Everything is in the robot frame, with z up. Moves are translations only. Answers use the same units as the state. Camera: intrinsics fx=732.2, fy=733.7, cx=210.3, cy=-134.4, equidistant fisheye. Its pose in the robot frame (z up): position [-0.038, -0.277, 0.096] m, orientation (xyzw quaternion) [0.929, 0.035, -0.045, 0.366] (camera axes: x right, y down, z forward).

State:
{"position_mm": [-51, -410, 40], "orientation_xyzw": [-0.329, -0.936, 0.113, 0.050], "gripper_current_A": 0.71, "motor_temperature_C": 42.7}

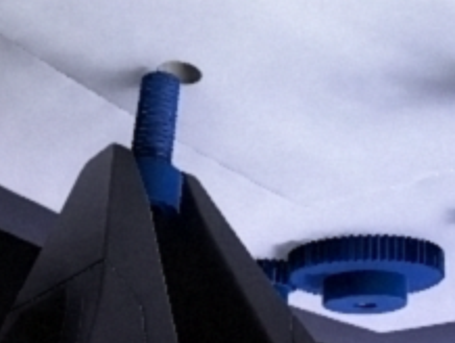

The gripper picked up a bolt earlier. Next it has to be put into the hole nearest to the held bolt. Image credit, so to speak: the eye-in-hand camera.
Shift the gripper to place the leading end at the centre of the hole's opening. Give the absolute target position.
[-47, -407, 39]

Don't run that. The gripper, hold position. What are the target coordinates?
[-51, -410, 40]

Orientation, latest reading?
[-0.329, -0.936, 0.113, 0.050]
